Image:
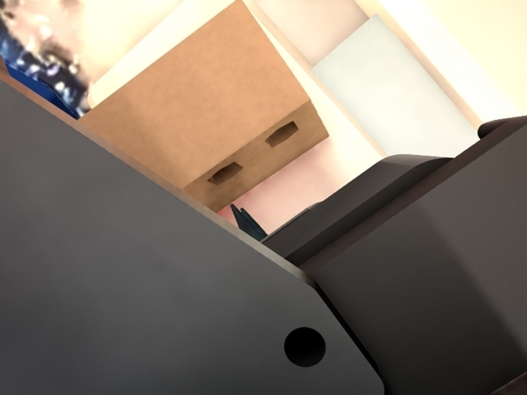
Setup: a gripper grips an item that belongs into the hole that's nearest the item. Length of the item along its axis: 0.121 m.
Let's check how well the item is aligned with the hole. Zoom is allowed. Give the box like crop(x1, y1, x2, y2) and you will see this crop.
crop(150, 140, 270, 260)
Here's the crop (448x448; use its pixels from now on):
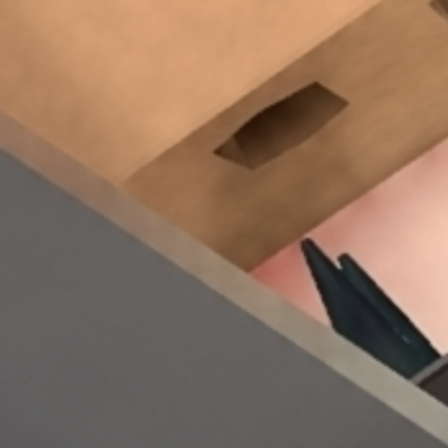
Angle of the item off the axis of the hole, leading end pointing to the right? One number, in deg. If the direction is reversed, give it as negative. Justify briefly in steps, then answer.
Leading end at [323, 247]
10 mm back along its center line: [385, 346]
If it were straight, that would be at [383, 347]
The difference has a component of 2.1 px to the right
At about 12.07 px/mm, that's 2.1 / 12.07 = 0.2 mm
Its tail end leans asin(0.2 / 10) = 1° that way, so its leading end points to the left
Answer: -1
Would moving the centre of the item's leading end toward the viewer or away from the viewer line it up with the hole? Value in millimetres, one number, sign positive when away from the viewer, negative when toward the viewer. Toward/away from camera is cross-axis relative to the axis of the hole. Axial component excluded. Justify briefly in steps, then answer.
Leading end at [323, 247], hole at [282, 127]
Gap along the axis ≈ 12.1 mm
Pushed straight in, it lands at [253, 132]
Its miss has a component of 11.0 px toward the viewer
Scale that way ≈ 3.78 px/mm
Offset = 11.0 / 3.78 = 2.9 mm
Answer: 2.9
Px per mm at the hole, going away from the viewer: 3.7
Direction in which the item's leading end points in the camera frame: [-0.53, -0.82, 0.24]
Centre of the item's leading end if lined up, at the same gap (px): [351, 240]
